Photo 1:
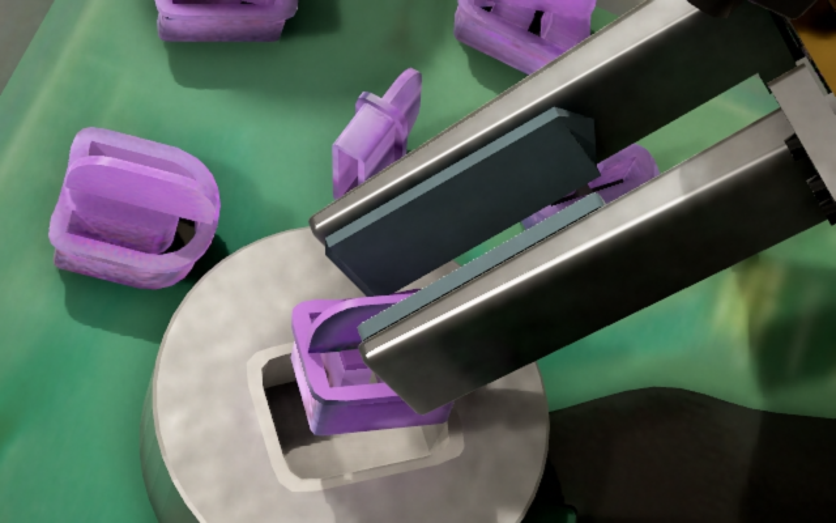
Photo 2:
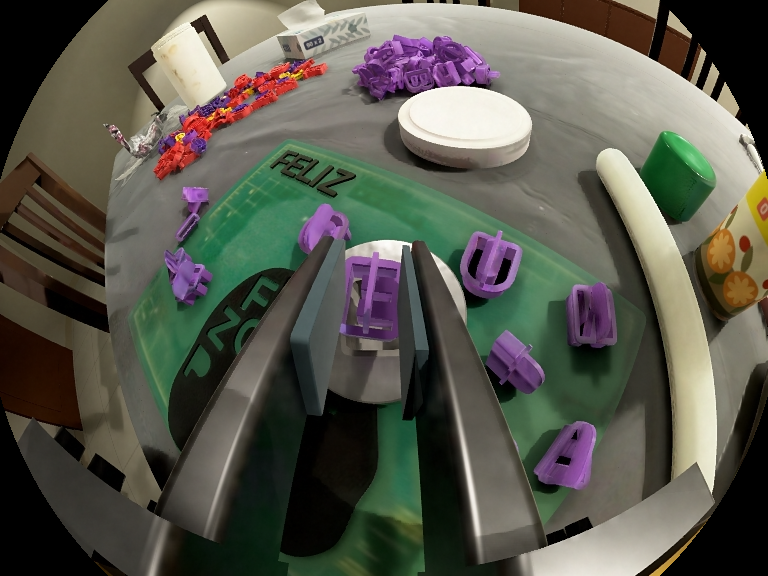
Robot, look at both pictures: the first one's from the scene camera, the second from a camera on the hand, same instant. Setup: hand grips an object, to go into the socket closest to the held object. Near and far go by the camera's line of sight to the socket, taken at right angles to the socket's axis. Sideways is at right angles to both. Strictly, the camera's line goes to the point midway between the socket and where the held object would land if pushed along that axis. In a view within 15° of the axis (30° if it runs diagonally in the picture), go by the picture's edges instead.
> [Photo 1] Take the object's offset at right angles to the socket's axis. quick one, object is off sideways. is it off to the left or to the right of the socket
to the right
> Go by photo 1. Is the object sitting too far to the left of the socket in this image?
No
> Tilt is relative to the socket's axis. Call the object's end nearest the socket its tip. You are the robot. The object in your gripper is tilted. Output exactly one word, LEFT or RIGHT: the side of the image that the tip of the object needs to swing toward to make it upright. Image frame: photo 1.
LEFT
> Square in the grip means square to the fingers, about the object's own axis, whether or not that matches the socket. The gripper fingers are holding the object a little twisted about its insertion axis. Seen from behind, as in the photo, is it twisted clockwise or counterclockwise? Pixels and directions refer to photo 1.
Clockwise
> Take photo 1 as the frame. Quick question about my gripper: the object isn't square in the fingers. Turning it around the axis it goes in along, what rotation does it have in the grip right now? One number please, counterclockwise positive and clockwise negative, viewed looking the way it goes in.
-4°
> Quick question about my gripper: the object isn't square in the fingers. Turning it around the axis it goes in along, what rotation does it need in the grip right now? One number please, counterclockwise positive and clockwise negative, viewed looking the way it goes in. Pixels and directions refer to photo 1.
4°
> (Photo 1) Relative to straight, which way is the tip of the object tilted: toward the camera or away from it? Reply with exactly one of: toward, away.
toward
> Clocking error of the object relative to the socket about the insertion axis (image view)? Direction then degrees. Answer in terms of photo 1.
CW 5 deg
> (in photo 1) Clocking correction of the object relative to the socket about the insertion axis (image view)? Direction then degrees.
CCW 5 deg
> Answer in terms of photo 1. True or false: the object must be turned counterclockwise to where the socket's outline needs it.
True
